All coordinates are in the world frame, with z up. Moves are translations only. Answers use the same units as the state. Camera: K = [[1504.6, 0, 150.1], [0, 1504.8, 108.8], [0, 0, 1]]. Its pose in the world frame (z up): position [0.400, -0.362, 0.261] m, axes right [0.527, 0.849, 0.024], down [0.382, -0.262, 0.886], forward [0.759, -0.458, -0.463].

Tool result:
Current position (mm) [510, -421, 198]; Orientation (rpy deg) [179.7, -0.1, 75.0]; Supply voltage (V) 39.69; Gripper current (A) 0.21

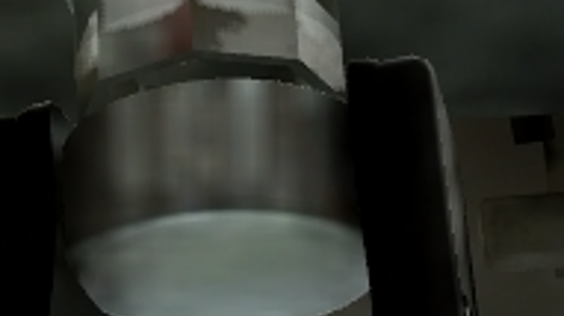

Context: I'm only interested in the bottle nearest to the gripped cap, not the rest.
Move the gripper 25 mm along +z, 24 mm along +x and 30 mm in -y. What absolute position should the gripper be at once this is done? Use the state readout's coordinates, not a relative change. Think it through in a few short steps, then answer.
Now at [510, -421, 198]
Move by [24, -30, 25]
x: 510 + 24 = 534
y: -421 - 30 = -451
z: 198 + 25 = 223
=> [534, -451, 223]

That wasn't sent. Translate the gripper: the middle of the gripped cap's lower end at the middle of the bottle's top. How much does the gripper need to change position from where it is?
[-3, 1, -3]

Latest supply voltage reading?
39.69 V
